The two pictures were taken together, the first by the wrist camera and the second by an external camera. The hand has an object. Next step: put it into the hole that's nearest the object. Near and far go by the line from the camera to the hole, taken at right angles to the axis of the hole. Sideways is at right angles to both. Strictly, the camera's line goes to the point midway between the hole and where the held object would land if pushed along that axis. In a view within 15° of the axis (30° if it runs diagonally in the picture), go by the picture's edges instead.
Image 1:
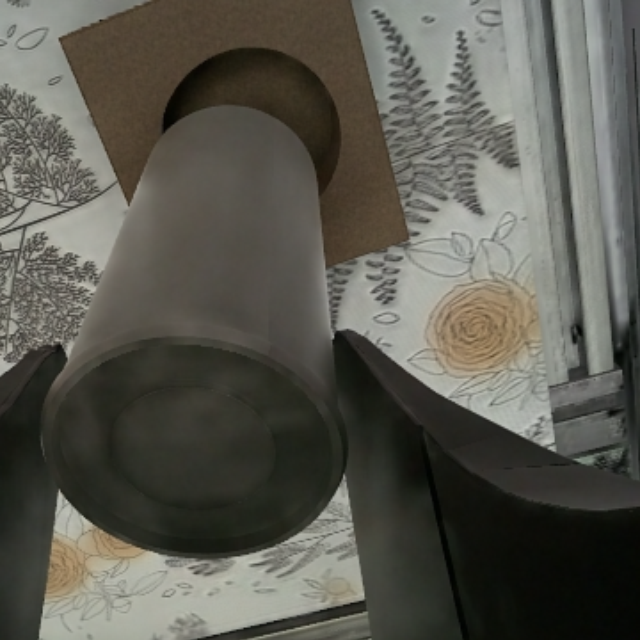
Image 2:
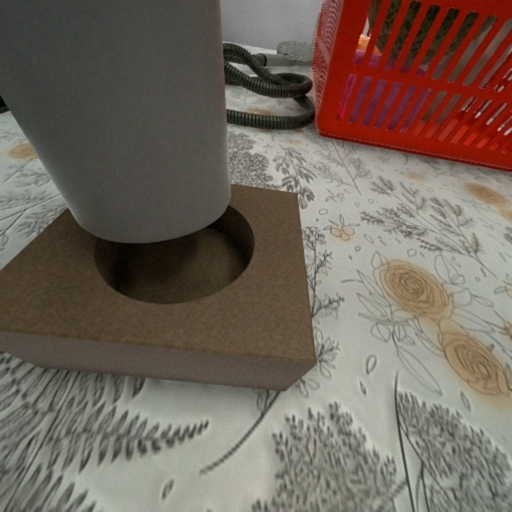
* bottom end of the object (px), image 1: [230, 190]
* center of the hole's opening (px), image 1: [250, 144]
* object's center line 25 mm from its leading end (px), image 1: [224, 228]
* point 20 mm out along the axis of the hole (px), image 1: [253, 160]
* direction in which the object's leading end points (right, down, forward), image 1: [0.08, -0.58, 0.81]
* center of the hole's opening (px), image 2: [180, 237]
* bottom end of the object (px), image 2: [161, 202]
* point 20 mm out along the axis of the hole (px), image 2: [171, 187]
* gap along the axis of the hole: 6.9 mm
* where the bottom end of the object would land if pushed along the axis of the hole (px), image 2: [164, 217]
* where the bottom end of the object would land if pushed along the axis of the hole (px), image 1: [229, 184]
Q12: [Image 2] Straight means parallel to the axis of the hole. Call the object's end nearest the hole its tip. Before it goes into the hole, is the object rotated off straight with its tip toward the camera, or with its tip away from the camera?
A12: It's rotated with its tip toward the camera.
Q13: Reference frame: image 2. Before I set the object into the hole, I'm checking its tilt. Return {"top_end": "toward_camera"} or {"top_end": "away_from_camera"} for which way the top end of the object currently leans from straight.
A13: {"top_end": "away_from_camera"}
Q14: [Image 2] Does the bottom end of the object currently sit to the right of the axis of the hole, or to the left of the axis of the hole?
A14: left
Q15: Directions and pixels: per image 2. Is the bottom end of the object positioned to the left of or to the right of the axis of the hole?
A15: left
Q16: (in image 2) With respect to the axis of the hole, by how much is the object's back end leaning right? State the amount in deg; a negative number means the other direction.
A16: -2
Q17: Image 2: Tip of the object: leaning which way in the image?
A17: Right
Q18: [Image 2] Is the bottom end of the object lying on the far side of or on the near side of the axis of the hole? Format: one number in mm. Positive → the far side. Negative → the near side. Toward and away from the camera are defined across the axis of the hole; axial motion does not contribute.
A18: 12.2
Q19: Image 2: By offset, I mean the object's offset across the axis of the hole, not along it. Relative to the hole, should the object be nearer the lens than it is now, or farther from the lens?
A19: Nearer
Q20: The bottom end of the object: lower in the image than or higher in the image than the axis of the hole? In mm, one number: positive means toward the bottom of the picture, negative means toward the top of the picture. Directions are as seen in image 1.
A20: 11.5
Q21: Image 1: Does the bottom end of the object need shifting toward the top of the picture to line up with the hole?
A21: yes
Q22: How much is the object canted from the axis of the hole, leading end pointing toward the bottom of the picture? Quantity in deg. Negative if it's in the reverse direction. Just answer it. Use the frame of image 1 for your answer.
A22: -8
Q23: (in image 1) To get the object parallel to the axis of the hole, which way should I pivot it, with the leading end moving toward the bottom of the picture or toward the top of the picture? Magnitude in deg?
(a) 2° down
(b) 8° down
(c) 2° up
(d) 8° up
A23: b
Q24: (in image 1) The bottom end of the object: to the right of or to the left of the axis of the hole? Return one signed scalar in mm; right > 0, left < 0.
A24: -5.9
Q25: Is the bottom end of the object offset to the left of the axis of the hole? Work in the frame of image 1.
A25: yes
